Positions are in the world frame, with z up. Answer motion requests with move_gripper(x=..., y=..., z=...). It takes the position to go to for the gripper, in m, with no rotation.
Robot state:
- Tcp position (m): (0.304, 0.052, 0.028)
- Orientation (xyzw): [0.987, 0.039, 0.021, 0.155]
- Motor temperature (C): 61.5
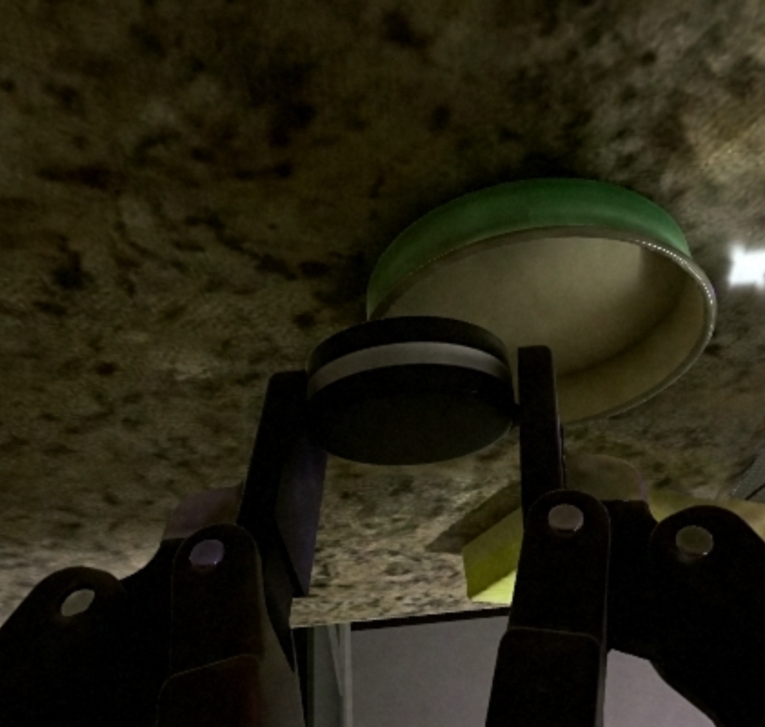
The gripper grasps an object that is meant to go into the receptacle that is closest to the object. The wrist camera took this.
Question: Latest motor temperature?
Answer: 61.5 C

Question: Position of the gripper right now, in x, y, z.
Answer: (0.304, 0.052, 0.028)

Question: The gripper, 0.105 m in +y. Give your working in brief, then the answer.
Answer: Now at (0.304, 0.052, 0.028)
Move by (0.000, 0.105, 0.000)
x: 0.304 + 0.000 = 0.304
y: 0.052 + 0.105 = 0.157
z: 0.028 + 0.000 = 0.028
Answer: move_gripper(x=0.304, y=0.157, z=0.028)

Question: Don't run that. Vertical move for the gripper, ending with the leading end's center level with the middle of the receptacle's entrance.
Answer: move_gripper(x=0.304, y=0.052, z=0.023)
